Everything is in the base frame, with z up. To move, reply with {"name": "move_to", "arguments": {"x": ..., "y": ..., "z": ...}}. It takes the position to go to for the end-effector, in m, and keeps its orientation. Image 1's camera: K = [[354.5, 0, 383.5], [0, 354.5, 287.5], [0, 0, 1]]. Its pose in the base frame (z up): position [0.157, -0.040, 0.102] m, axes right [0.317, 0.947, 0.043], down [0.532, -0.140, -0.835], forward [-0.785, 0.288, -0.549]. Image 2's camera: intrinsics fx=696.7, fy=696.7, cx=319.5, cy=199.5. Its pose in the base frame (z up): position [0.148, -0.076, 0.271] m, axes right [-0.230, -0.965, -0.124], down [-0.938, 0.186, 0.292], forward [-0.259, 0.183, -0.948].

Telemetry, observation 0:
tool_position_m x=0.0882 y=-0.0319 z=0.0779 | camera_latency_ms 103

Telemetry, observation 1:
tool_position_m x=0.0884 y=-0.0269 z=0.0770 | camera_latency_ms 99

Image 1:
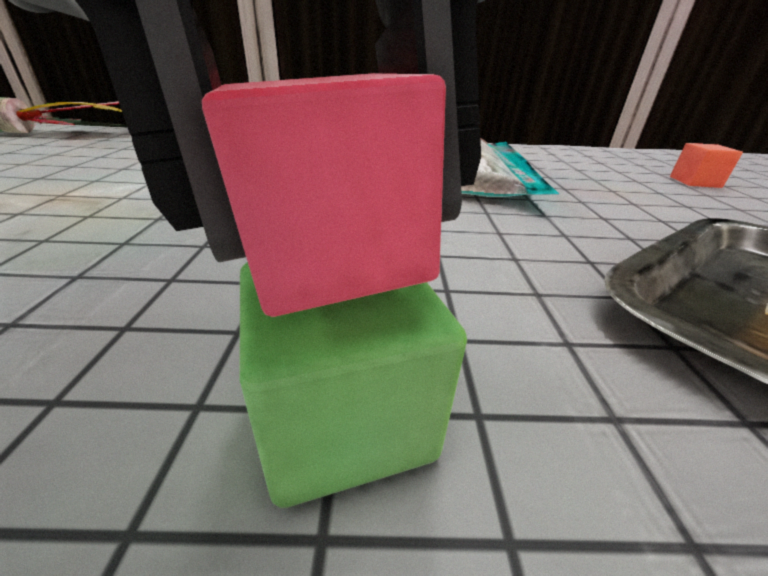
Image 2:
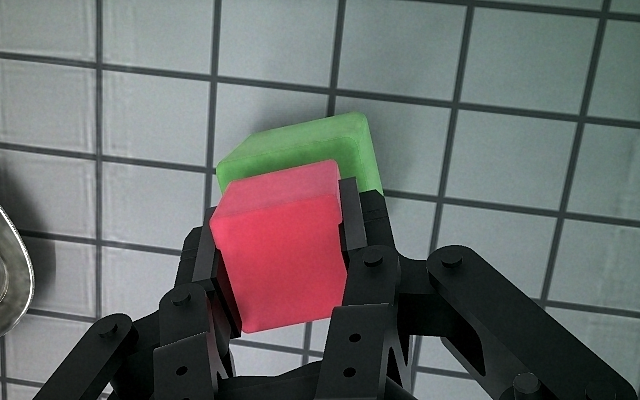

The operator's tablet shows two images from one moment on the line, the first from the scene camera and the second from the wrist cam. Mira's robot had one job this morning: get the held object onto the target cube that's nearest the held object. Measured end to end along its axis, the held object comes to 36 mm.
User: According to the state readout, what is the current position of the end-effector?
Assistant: x=0.0884 y=-0.0269 z=0.0770
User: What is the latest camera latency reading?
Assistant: 99 ms
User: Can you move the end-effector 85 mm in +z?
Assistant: {"name": "move_to", "arguments": {"x": 0.0884, "y": -0.0269, "z": 0.1620}}
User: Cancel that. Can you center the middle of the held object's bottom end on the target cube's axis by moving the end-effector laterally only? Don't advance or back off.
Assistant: {"name": "move_to", "arguments": {"x": 0.0859, "y": -0.0261, "z": 0.0770}}
